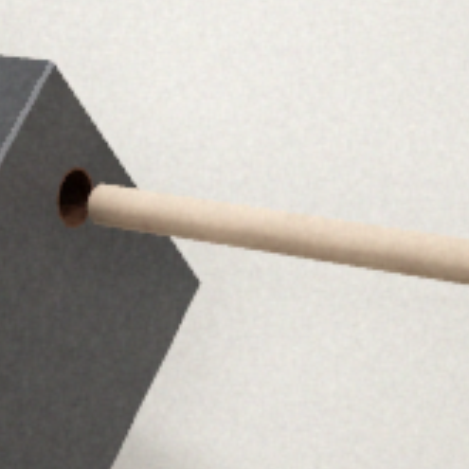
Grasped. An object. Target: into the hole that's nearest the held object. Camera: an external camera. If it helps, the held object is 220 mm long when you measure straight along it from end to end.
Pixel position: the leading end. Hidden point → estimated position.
[96, 203]

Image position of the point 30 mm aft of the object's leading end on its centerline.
[364, 247]

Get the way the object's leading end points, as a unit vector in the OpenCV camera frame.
[-0.76, -0.08, 0.64]

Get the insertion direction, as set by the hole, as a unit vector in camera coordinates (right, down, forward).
[-0.76, -0.07, 0.65]

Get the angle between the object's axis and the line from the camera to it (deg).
56°

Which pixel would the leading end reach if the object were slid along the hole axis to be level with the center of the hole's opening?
[87, 202]

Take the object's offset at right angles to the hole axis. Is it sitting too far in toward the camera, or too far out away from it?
Too far out away from it

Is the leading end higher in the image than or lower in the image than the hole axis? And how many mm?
Lower, 0.3 mm
